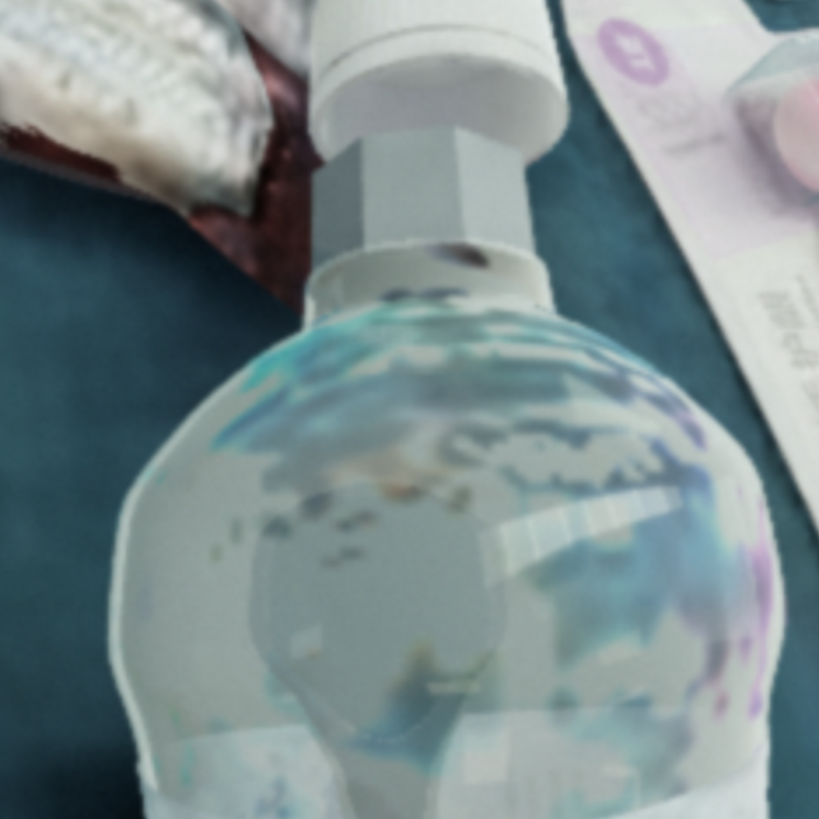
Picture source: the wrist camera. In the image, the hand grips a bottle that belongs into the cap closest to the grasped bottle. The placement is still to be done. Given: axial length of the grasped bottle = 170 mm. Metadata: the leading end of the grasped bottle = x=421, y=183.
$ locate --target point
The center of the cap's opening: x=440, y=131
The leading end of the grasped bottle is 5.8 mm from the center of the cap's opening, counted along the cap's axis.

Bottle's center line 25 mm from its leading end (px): x=433, y=397
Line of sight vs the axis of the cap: 58.6°
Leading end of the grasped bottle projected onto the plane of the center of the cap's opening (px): x=417, y=140
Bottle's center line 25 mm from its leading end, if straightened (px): x=436, y=398
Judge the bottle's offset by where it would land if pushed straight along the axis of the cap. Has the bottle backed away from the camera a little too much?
Yes
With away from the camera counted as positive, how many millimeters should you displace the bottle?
-1.5 mm
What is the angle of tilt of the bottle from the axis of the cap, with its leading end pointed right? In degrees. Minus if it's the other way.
0.7
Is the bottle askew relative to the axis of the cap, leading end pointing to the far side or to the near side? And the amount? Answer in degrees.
0.6° to the far side
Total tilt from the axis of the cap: 0.9°
